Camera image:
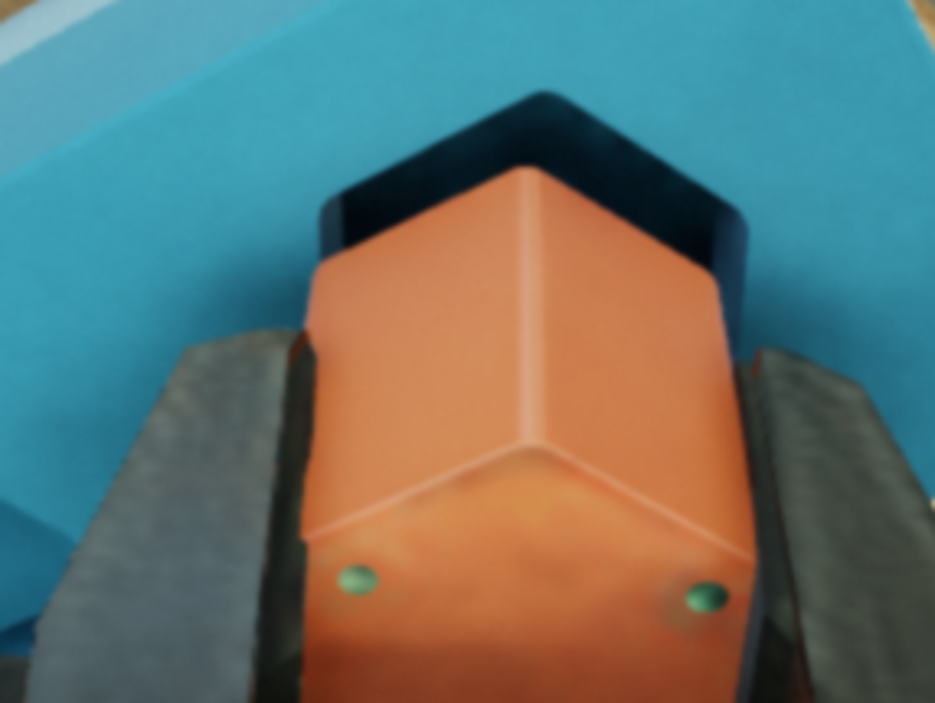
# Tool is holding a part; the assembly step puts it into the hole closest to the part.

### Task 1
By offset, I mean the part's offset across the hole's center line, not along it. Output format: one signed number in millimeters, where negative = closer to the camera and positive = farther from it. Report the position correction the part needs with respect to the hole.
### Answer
-4
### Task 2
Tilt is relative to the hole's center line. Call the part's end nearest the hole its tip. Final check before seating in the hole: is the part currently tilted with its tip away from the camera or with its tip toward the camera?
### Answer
It is tilted with its tip 4° toward the camera.
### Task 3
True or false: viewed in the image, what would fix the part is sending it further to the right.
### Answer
True
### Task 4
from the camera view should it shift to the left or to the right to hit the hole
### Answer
to the right
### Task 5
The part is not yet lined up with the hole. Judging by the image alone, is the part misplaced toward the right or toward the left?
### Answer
Toward the left
